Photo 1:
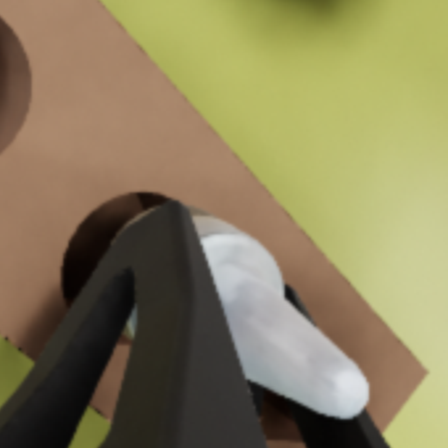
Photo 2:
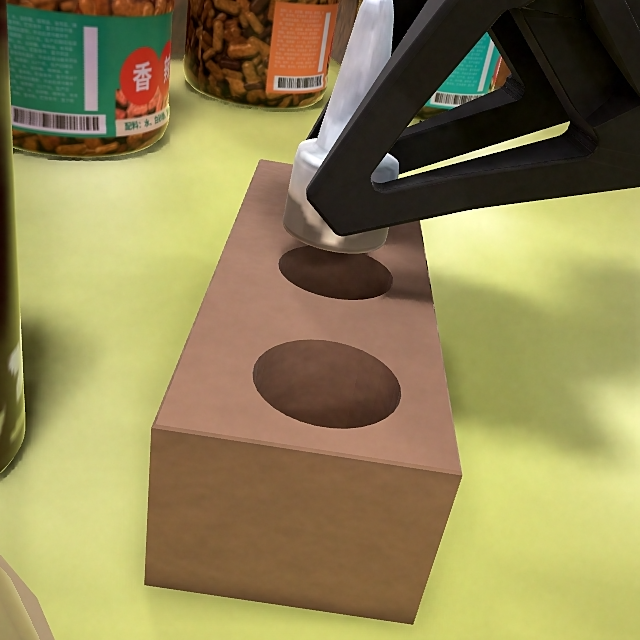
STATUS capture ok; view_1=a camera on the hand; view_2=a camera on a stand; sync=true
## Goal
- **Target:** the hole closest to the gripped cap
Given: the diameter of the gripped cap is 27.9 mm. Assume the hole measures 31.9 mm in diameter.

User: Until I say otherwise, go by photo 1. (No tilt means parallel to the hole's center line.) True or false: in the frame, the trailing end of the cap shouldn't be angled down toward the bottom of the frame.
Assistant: True
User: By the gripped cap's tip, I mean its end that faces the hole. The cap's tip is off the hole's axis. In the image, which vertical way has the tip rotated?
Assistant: Up
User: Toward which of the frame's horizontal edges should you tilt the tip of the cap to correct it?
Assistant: Toward the bottom edge
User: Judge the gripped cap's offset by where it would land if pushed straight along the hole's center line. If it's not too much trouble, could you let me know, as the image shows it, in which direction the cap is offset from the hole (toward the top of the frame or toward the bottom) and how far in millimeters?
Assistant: Toward the top of the frame, 2 mm
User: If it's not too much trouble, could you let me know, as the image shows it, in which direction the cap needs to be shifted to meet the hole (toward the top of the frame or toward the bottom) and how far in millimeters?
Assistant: Toward the bottom of the frame, 2 mm
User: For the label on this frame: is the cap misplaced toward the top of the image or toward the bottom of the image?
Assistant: Top
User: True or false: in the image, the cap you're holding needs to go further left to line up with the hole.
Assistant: True
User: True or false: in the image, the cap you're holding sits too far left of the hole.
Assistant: False
